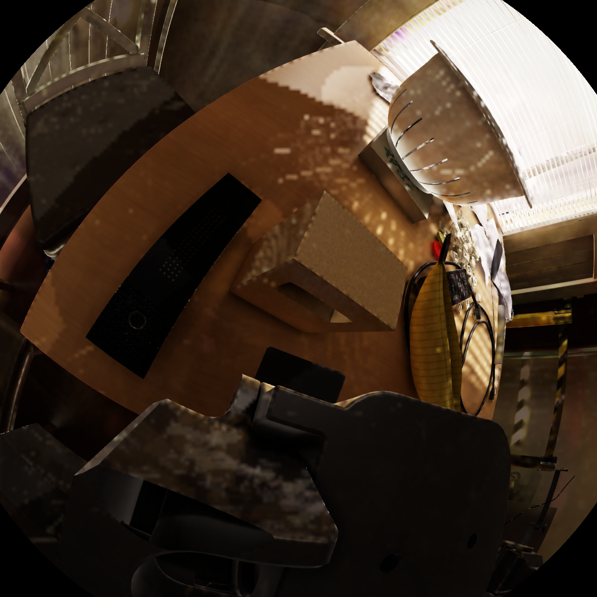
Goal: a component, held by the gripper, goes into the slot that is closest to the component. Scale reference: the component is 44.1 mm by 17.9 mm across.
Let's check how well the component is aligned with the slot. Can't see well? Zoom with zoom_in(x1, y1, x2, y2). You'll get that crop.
zoom_in(240, 240, 420, 420)
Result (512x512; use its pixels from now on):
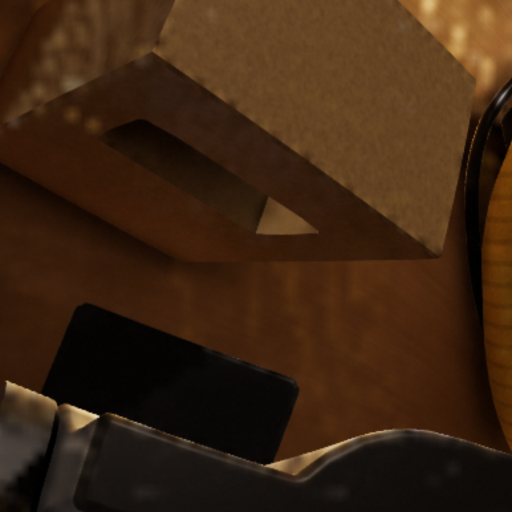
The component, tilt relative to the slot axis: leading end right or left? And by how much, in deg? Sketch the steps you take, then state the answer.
Leading end at [190, 344]
10 mm back along its center line: [172, 392]
If it were straight, that would be at [172, 393]
The difference has a component of 0.6 px left
At about 5.25 px/mm, that's 0.6 / 5.25 = 0.1 mm
Its tail end leans asin(0.1 / 10) = 1° that way, so its leading end points right
Answer: Right, 1 deg
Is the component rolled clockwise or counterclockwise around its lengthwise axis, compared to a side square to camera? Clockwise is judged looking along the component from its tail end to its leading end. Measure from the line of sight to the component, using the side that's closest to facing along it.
Counterclockwise
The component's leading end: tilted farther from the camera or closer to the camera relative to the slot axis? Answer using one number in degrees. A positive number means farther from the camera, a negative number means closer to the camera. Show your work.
If it were straight, the component would be seen about 83° from end-on
It's seen about 86° from end-on
Its tail end leans 86 - 83 = 3° farther from the camera, so its leading end points closer to the camera
Answer: -3
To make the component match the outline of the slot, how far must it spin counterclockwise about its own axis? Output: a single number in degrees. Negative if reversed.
-38
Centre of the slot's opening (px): [209, 184]
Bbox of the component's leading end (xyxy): [80, 299, 300, 382]
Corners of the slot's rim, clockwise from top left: [90, 135], [145, 116], [324, 232], [258, 236]
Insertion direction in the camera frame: [0.35, -0.87, 0.34]
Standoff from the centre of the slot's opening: 32.1 mm
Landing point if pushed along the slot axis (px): [244, 196]
